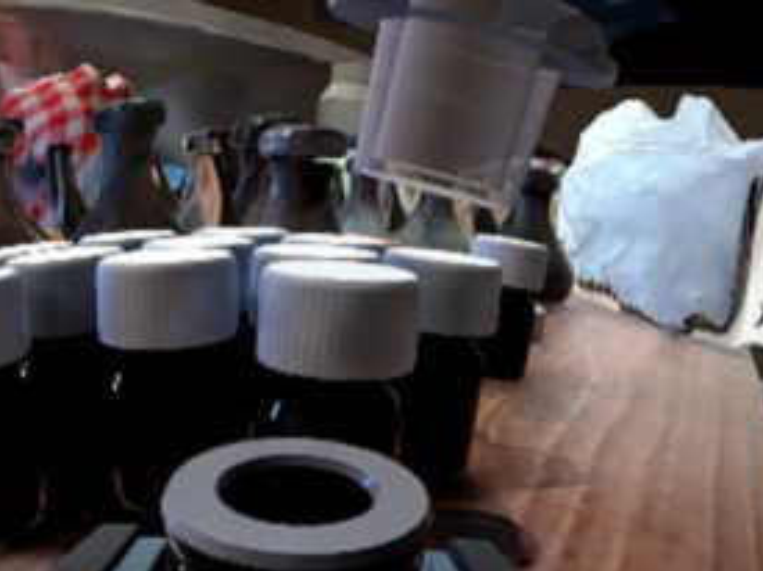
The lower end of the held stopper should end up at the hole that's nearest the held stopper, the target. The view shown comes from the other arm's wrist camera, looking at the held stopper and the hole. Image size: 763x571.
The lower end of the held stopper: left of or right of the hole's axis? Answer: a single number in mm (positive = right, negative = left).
+7.2
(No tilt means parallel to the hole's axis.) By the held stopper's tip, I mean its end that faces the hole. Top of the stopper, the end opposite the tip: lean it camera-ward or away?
Away
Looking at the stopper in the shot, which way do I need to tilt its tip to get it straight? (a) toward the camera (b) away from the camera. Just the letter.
a
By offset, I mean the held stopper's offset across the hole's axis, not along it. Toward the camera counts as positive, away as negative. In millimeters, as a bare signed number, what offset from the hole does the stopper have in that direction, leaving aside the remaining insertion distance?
-1.2
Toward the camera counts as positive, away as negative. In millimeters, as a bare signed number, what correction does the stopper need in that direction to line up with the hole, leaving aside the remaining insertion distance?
1.2
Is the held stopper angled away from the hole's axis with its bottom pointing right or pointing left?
left
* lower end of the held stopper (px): (433, 189)
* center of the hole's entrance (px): (297, 486)
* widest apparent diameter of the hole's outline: 156 px
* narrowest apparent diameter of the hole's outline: 67 px
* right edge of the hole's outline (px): (376, 493)
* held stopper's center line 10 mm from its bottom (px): (472, 43)
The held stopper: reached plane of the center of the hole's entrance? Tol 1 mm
no
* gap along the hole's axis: 21.1 mm
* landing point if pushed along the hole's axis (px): (399, 488)
